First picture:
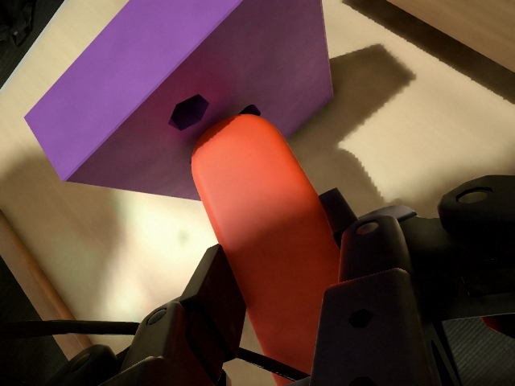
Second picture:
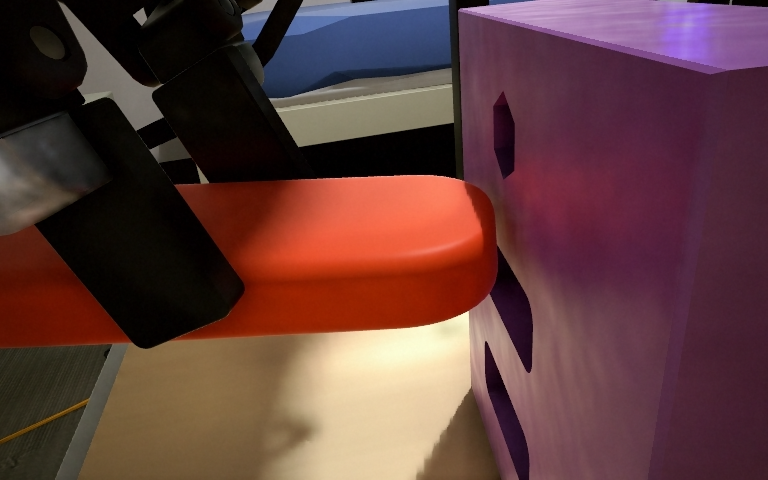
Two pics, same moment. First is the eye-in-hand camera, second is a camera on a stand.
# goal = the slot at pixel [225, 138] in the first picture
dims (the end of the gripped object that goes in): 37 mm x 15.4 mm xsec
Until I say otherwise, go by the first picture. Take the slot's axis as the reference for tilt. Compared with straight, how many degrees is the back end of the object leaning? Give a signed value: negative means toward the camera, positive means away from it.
+3°
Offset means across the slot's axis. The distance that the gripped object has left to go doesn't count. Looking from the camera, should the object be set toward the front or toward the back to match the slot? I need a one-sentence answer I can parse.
It should be set toward the back.
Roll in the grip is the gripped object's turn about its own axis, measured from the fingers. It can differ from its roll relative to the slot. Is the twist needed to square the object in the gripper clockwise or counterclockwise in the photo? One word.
counterclockwise
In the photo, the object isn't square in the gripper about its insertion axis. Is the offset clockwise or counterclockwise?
Clockwise
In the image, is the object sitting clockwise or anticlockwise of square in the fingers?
clockwise
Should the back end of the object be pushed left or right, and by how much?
Right, 12°
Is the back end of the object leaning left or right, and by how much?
Left, 12°
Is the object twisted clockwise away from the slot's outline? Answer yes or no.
Yes
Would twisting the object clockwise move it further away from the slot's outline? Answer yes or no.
Yes
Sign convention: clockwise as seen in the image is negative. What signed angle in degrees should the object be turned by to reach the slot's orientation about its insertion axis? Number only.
4
